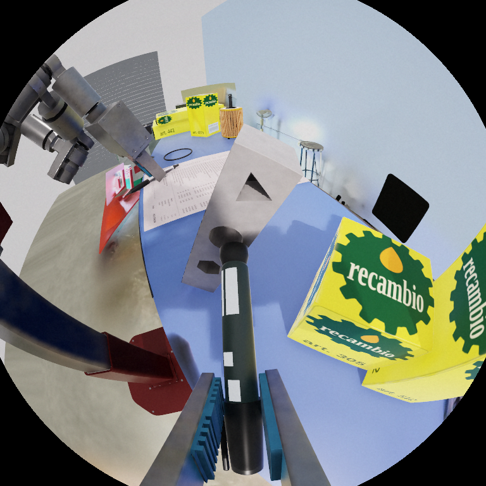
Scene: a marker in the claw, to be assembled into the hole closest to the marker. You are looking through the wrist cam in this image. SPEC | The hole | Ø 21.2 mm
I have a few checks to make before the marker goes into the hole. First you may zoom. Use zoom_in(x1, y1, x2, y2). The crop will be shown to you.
zoom_in(160, 190, 320, 350)
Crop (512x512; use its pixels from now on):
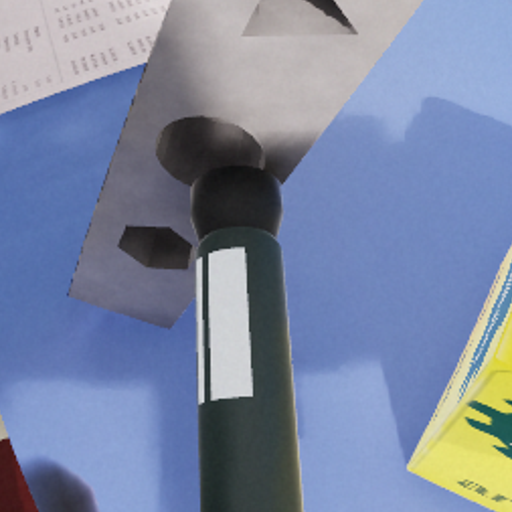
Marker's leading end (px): (235, 183)
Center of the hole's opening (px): (209, 156)
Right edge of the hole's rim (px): (264, 168)
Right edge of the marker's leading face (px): (276, 184)
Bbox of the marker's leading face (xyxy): [194, 158, 277, 204]
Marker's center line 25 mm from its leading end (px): (240, 302)
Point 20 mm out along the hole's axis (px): (189, 243)
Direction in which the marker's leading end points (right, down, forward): [-0.06, -0.82, 0.56]
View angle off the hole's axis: 49 deg
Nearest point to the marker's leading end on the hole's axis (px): (208, 161)
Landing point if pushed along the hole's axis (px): (236, 177)

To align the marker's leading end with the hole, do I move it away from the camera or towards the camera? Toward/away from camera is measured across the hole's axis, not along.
Towards

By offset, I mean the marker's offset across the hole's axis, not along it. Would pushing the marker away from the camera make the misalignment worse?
Yes

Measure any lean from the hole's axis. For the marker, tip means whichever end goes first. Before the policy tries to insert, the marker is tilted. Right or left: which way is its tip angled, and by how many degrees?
Left, 11 degrees

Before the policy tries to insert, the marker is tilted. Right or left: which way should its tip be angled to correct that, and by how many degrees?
Right, 11 degrees

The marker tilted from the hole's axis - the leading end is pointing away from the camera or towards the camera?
Towards

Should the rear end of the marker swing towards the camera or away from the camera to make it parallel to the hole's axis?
Towards

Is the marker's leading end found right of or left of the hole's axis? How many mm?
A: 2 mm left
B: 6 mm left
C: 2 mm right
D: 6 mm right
D

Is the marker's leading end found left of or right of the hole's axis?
Right
